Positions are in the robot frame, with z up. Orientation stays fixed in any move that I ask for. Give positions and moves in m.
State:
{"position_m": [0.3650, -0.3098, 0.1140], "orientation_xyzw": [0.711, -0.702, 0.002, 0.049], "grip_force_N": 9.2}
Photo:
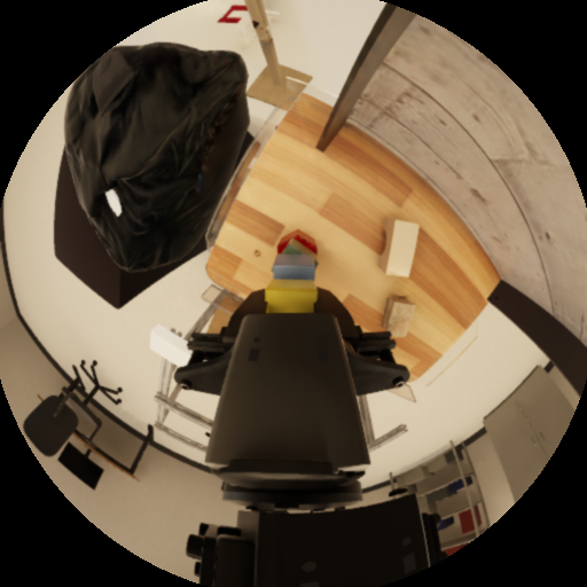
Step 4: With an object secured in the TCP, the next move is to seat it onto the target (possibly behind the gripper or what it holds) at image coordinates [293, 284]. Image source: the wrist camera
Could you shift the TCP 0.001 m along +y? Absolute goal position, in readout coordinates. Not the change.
[0.3650, -0.3088, 0.1140]
